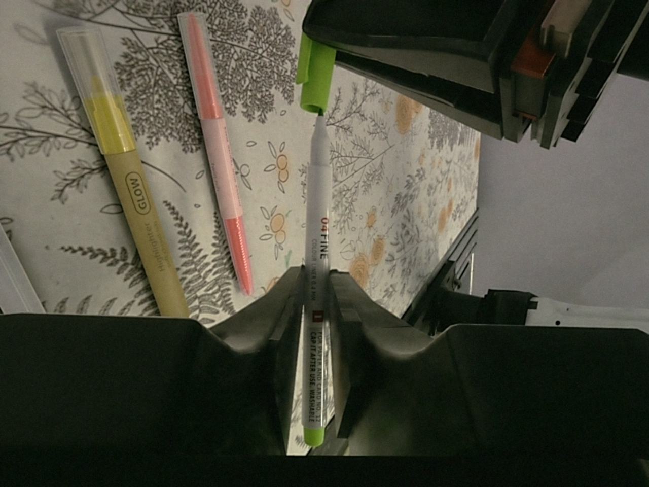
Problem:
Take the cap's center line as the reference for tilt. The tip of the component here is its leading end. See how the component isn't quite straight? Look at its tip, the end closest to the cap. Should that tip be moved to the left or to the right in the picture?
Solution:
Right
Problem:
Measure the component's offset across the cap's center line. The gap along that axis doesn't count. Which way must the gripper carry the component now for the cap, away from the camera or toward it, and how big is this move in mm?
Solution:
Away from the camera, 3.4 mm.
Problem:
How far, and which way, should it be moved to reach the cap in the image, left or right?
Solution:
3.1 mm left
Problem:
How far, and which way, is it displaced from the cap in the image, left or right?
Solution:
3.1 mm right
